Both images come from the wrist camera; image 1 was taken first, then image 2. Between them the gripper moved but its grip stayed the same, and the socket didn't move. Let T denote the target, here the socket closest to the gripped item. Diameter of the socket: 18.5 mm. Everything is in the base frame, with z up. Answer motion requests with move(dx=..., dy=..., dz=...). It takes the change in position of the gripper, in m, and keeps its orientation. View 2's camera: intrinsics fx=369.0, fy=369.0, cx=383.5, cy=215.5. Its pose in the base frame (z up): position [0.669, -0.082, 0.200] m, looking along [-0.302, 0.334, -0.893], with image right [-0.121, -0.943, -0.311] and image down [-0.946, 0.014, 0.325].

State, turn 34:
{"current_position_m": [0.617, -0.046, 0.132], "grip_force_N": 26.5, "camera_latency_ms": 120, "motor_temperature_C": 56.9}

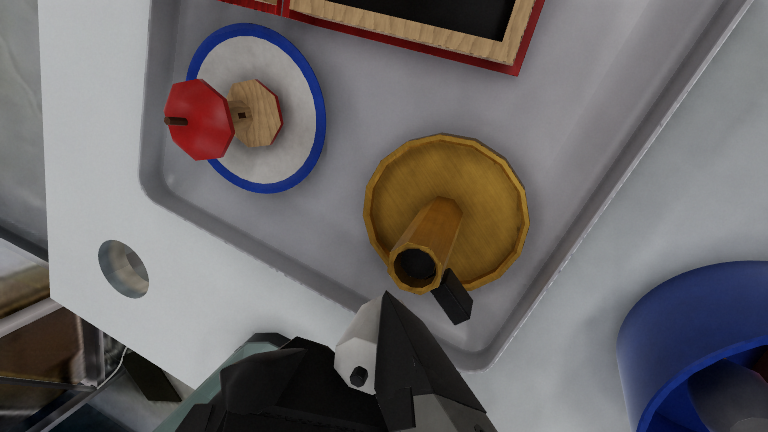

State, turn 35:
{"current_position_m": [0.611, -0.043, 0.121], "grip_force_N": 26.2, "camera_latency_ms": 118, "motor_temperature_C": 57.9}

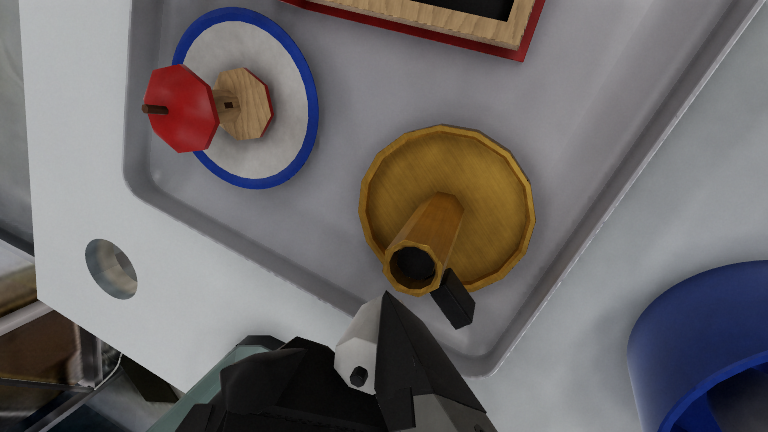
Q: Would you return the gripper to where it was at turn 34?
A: move(dx=0.006, dy=-0.003, dz=0.011)

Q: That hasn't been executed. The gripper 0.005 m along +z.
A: move(dx=0.000, dy=0.000, dz=0.005)
